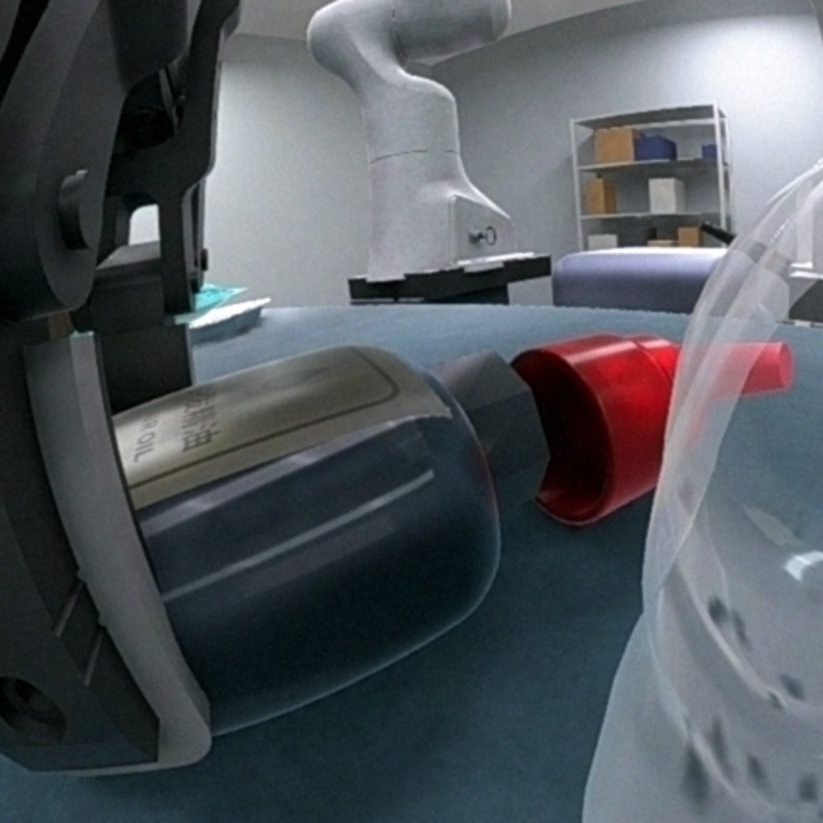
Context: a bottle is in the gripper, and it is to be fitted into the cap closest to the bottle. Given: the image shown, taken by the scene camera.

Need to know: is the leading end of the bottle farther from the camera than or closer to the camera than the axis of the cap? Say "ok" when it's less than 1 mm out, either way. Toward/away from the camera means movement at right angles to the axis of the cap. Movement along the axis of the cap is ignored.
ok

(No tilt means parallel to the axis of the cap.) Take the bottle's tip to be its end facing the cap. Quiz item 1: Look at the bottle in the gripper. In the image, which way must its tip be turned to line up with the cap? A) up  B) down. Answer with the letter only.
B

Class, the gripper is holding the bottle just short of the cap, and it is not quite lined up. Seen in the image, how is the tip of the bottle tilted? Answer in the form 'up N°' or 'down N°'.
up 2.6°

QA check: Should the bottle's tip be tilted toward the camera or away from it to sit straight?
The tip should be tilted 1.6° away from the camera.

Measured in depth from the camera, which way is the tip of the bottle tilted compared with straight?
Toward the camera

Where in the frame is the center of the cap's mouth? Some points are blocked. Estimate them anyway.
(548, 439)

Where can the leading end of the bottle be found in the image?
(499, 424)

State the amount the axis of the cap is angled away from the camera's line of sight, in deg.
56.0

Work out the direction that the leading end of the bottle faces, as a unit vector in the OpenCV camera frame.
[0.80, -0.30, 0.52]

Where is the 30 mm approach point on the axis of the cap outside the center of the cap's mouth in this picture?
(382, 499)

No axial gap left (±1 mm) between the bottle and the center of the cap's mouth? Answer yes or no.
No

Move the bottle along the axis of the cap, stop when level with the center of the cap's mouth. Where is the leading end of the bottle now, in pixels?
(537, 412)

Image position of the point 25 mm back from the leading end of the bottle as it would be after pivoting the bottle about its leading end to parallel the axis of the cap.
(353, 471)
